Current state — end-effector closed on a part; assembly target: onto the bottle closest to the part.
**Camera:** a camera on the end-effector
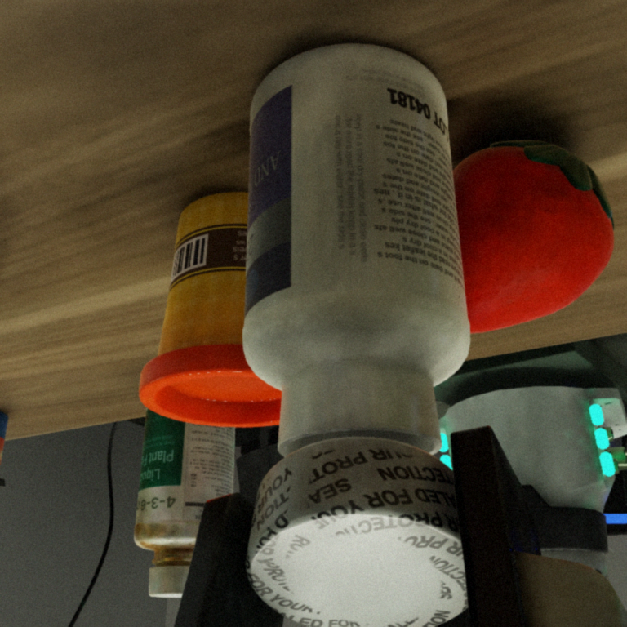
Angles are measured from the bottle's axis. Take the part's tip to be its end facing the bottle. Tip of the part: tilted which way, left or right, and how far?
1.6° to the right
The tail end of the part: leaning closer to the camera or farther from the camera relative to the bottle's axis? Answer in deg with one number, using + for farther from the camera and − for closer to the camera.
-26.7
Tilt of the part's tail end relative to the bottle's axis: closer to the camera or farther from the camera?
Closer
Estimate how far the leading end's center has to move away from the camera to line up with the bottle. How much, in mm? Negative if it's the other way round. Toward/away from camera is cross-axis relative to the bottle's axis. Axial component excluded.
2.0
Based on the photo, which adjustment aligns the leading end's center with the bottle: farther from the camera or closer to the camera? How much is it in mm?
Farther, 2.0 mm
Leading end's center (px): [361, 500]
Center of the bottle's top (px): [359, 450]
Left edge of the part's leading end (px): [258, 500]
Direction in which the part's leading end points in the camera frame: [0.05, -0.63, 0.77]
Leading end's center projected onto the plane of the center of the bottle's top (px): [359, 447]
